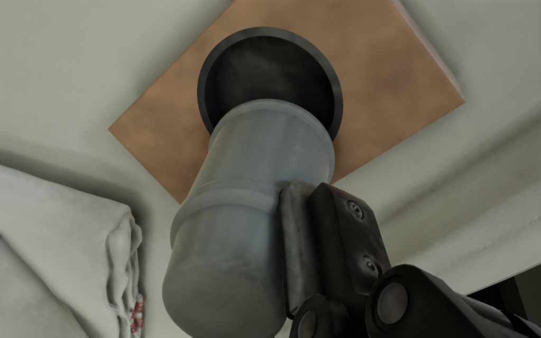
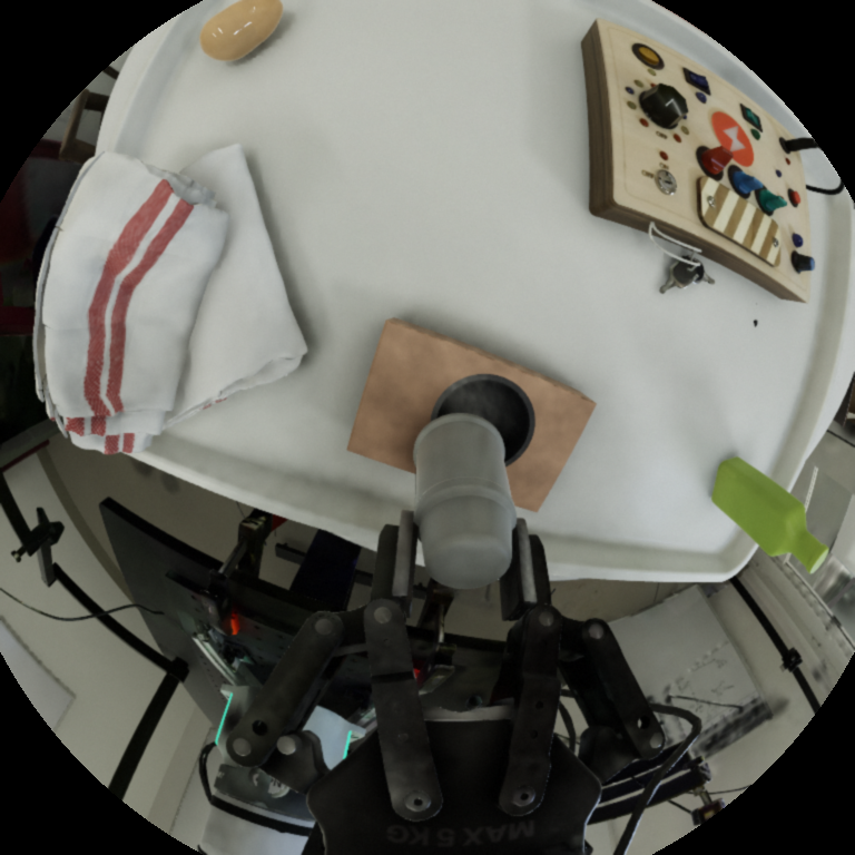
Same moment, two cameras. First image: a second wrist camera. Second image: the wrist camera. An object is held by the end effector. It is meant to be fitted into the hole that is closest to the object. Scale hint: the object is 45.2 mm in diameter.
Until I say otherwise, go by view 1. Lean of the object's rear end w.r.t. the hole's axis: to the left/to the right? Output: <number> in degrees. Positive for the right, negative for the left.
+6
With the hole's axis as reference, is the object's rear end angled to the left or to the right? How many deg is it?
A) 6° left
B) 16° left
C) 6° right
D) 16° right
C
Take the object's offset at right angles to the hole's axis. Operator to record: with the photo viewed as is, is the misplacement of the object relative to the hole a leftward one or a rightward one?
Rightward
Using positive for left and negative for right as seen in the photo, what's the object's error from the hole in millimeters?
-4 mm
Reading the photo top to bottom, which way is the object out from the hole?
Toward the bottom
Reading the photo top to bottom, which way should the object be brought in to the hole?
Toward the top
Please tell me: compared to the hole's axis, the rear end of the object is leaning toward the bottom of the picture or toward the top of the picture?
Down
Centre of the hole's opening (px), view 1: [267, 104]
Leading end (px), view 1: [271, 156]
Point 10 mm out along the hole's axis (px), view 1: [259, 114]
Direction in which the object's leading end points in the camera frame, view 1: [0.15, -0.51, 0.85]
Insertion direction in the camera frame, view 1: [0.26, -0.46, 0.85]
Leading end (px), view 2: [459, 453]
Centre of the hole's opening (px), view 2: [483, 426]
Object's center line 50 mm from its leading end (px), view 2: [465, 524]
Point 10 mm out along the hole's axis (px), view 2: [485, 433]
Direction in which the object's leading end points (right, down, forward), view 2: [0.03, -0.47, 0.88]
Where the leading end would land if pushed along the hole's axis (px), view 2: [458, 445]
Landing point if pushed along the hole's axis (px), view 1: [277, 146]
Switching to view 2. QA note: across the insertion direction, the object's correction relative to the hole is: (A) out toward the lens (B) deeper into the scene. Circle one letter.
A
